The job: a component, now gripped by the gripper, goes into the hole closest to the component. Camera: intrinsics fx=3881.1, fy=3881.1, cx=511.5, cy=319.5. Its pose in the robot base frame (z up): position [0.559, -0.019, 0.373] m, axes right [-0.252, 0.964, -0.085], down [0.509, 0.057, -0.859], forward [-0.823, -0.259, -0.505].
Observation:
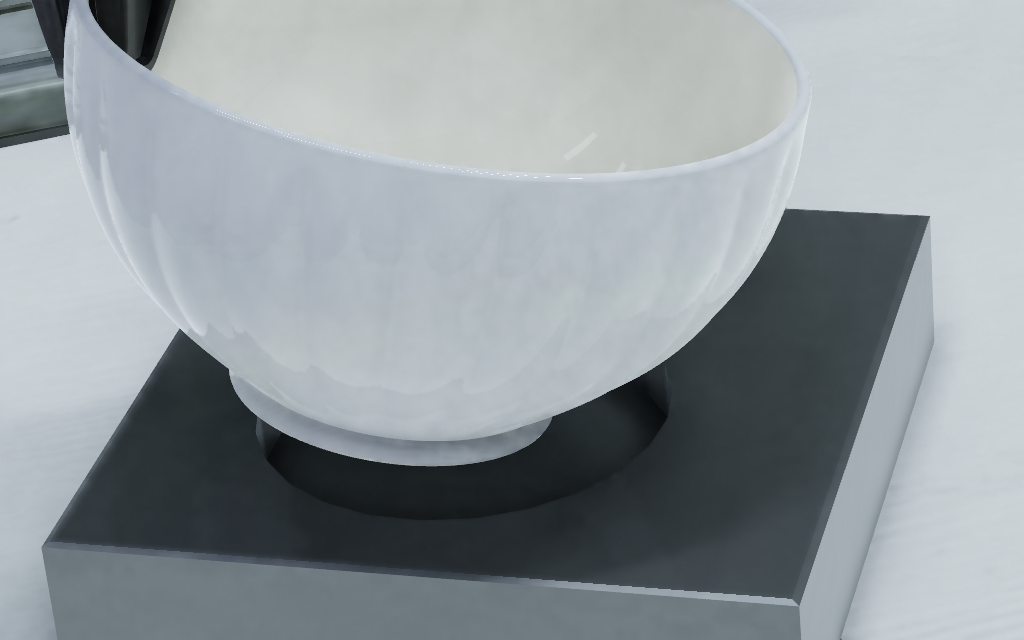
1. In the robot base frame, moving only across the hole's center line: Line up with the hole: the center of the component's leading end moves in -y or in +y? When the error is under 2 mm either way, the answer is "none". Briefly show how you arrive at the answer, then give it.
Move right ≈ 11.8 mm, along [-0.33, 0.95, 0.00]
Move away from the camera ≈ 10.5 mm, along [-0.95, -0.33, 0.00]
y: 11.8 × 0.95 + 10.5 × -0.33 = 7.7 mm
So: +y
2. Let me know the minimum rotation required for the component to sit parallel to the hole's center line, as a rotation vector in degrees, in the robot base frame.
[11, 9, 0]
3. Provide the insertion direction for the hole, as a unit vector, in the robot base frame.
[0.00, 0.00, -1.00]
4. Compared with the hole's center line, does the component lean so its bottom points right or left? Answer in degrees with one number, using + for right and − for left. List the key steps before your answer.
Bottom at (391, 390)
50 mm back along its center line: (431, 115)
If it were straight, that would be at (360, 126)
The difference has a component of 72.2 px right
At about 6.2 px/mm, that's 72.2 / 6.2 = 11.6 mm
Its rear end leans asin(11.6 / 50) = 13° that way, so its bottom points left
So: -13
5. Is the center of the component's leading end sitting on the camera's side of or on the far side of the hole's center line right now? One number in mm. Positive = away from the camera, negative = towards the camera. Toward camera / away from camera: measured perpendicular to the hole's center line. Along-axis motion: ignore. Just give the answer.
-10.5
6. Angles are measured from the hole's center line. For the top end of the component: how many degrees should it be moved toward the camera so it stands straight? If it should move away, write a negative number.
+5°
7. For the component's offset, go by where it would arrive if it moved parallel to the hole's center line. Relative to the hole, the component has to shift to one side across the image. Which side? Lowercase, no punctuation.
right
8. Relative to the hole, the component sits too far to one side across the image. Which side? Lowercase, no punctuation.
left
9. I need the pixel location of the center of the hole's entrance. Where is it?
(463, 404)
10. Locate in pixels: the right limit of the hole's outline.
(670, 380)
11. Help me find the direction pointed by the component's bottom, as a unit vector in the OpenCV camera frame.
[-0.14, 0.90, 0.42]
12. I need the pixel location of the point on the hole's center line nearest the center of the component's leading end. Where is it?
(457, 350)
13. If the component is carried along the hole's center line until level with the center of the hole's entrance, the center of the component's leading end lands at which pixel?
(397, 444)
